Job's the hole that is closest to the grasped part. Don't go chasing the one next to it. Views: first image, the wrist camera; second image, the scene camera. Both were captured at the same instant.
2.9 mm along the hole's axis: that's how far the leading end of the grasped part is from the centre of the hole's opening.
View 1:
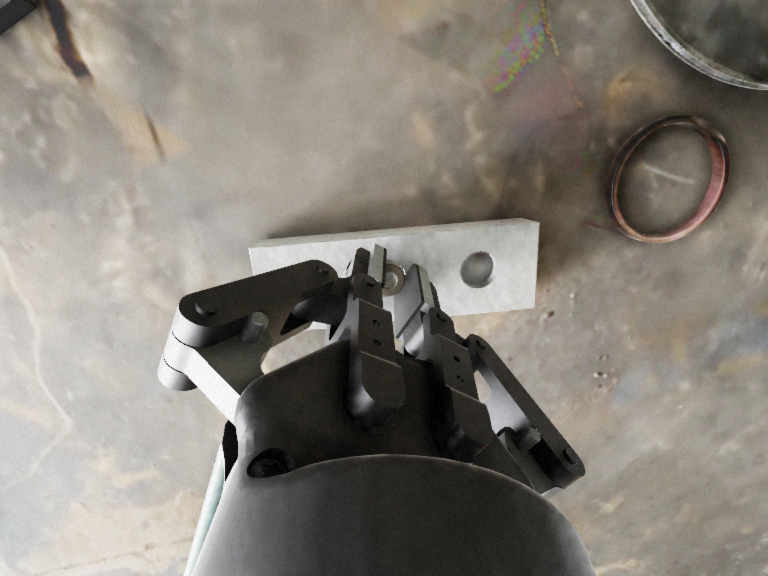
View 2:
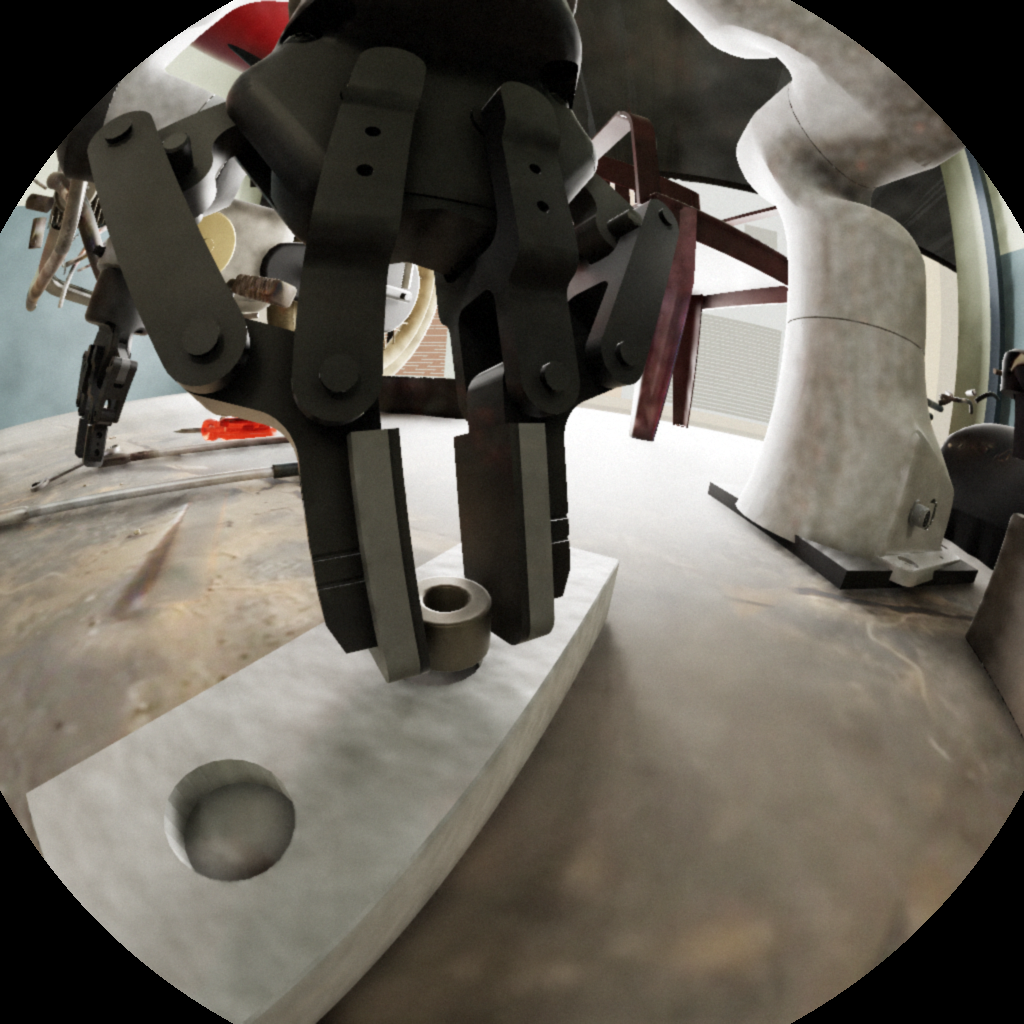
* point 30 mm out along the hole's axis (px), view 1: (392, 296)

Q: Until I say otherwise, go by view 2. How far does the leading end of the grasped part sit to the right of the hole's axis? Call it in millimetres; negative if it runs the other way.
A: 2.7

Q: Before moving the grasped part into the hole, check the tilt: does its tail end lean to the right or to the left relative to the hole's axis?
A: left

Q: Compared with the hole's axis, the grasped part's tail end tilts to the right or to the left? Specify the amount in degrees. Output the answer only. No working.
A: 2 deg left
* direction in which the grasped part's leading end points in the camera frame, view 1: [-0.12, -0.30, 0.95]

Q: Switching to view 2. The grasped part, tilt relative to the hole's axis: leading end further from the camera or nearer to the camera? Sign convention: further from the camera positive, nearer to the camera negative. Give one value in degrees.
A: 1

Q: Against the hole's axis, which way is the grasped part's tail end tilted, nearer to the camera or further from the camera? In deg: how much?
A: 1 deg nearer
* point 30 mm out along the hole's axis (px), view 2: (433, 507)
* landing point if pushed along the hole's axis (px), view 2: (446, 654)

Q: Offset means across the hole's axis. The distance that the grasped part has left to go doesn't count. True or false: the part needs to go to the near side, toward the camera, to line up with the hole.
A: False

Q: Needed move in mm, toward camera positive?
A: -1.3 mm
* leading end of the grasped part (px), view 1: (385, 274)
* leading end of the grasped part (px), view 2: (446, 643)
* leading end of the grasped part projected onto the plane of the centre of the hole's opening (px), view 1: (385, 273)
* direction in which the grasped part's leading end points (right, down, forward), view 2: [-0.07, 0.93, 0.35]
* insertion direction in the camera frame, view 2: [-0.09, 0.94, 0.32]
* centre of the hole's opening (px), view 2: (432, 650)
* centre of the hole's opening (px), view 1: (386, 278)

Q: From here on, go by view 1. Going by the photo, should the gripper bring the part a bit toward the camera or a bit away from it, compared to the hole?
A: A bit away from the camera, 2.9 mm.
